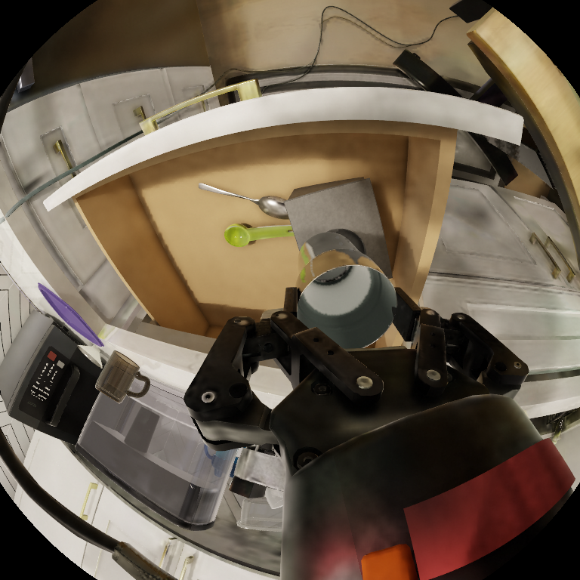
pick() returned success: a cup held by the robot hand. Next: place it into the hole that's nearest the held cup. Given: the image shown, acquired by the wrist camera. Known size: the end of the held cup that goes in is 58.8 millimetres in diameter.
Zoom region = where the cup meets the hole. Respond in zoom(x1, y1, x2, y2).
zoom(250, 200, 400, 350)
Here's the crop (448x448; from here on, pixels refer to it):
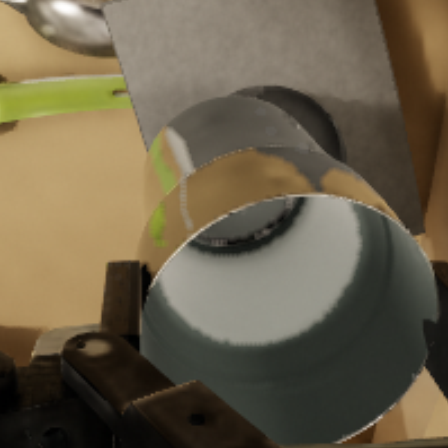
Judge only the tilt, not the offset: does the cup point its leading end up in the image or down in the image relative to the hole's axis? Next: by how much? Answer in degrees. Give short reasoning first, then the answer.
Leading end at (228, 175)
50 mm back along its center line: (254, 242)
If it were straight, that would be at (236, 218)
The difference has a component of 23.7 px down in the image
At about 3.56 px/mm, that's 23.7 / 3.56 = 6.7 mm
Its tail end leans asin(6.7 / 50) = 8° that way, so its leading end points up in the image
Final answer: up, 8°
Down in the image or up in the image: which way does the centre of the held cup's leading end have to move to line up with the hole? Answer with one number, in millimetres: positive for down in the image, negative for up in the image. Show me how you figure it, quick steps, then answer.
Leading end at (228, 175), hole at (267, 167)
Gap along the axis ≈ 23.4 mm
Pushed straight in, it lands at (225, 161)
Its miss has a component of 4.4 px up in the image
Scale that way ≈ 2.68 px/mm
Offset = 4.4 / 2.68 = 1.6 mm
Final answer: 1.6
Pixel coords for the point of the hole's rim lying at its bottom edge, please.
(262, 245)
